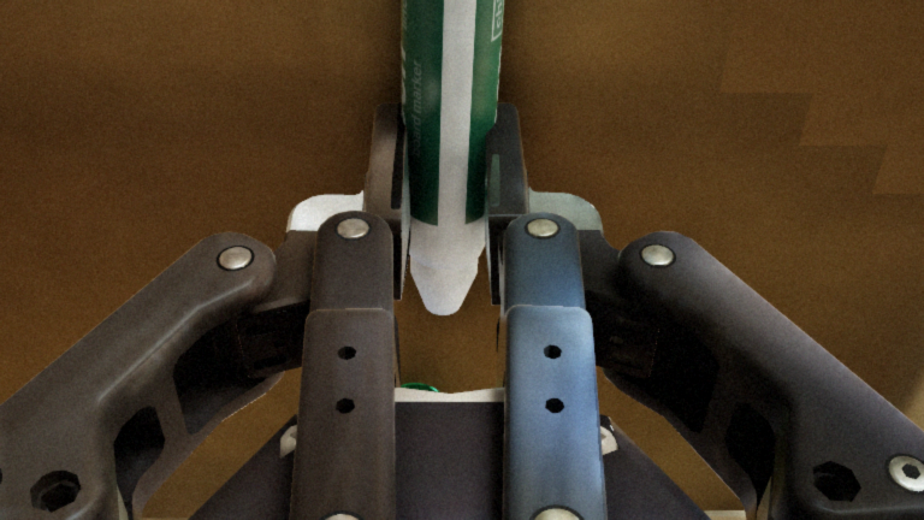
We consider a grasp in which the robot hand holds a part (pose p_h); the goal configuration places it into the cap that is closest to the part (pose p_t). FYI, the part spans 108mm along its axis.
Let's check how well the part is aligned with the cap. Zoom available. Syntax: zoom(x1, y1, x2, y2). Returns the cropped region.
zoom(280, 50, 750, 520)
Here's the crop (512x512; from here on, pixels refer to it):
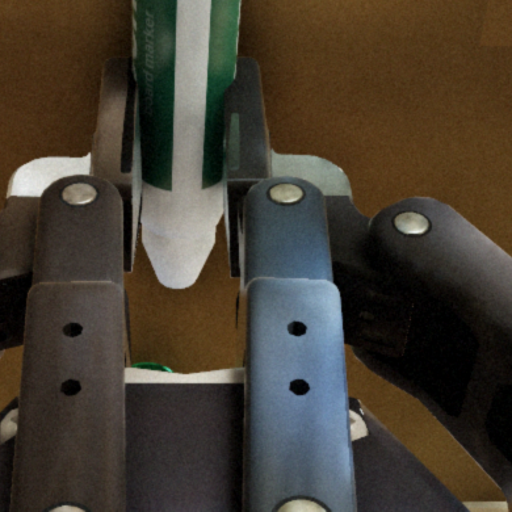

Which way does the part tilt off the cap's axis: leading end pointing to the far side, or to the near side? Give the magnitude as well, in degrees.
1 deg to the far side

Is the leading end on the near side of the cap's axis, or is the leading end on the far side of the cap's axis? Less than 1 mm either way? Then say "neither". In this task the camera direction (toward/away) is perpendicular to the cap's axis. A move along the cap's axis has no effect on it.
Near side

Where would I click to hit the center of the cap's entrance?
(146, 387)

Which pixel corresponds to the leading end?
(177, 275)

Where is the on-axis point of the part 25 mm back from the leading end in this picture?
(180, 176)
